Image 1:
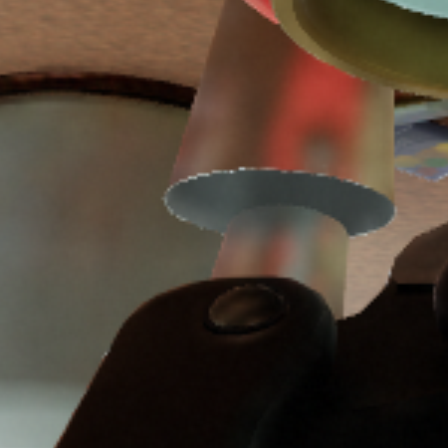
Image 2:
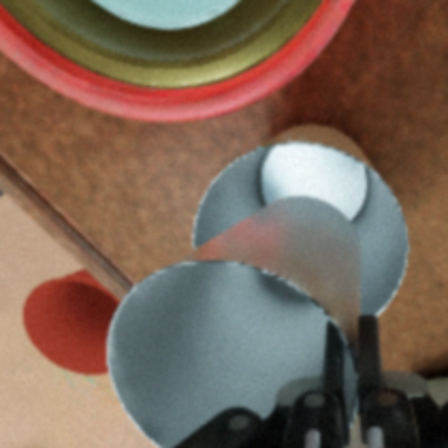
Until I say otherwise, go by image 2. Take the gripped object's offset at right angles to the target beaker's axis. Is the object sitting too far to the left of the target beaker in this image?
No

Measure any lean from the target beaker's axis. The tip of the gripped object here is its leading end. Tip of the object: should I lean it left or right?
Left.

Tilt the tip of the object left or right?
Left

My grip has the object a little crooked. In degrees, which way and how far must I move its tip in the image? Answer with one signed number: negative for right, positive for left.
8°

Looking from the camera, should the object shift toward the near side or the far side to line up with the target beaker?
Far side

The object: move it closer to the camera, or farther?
Farther
